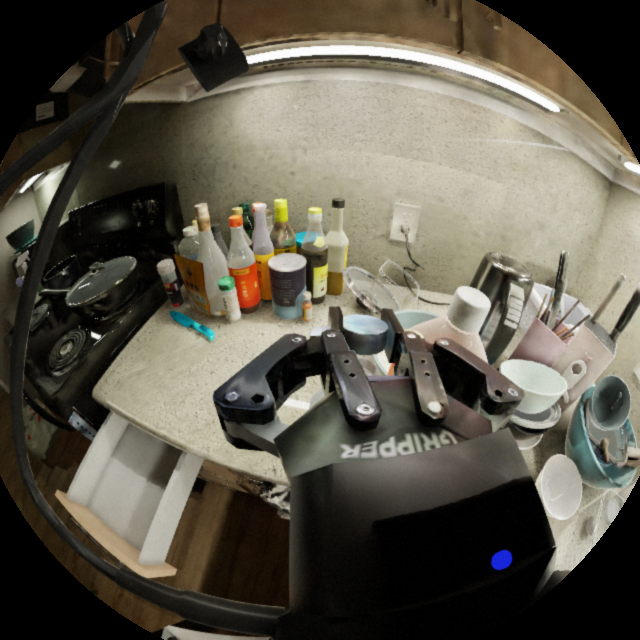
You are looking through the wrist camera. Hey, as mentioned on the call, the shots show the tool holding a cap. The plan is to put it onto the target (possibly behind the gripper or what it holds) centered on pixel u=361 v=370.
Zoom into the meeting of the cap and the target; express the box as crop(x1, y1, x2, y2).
crop(300, 300, 410, 410)
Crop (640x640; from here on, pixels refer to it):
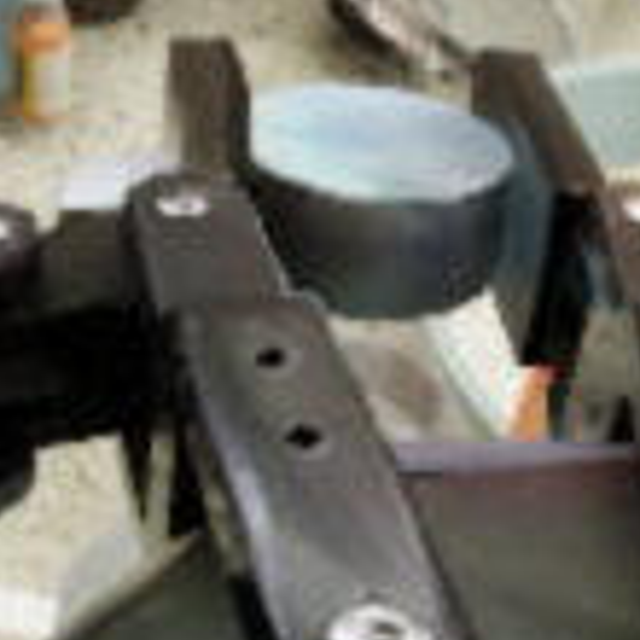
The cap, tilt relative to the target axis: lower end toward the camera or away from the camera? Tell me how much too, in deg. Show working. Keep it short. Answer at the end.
Lower end at [355, 251]
10 mm back along its center line: [365, 170]
If it were straight, that would be at [368, 186]
The difference has a component of 18.3 px away from the camera
At about 6.1 px/mm, that's 18.3 / 6.1 = 3.0 mm
Its back end leans asin(3.0 / 10) = 17° that way, so its lower end points toward the camera
Answer: toward, 17 degrees
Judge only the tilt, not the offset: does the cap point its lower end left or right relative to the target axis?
right
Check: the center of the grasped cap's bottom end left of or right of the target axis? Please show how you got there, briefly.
Lower end at [355, 251], target at [358, 409]
Gap along the axis ≈ 28.4 mm
Pushed straight on, it lands at [322, 405]
Its miss has a component of 35.8 px left
Scale that way ≈ 7.81 px/mm
Offset = 35.8 / 7.81 = 4.6 mm
Answer: left
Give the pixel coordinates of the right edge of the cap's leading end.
[496, 272]
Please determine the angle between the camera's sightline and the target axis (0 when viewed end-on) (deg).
39 degrees
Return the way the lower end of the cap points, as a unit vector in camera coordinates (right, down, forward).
[-0.05, 0.92, 0.38]
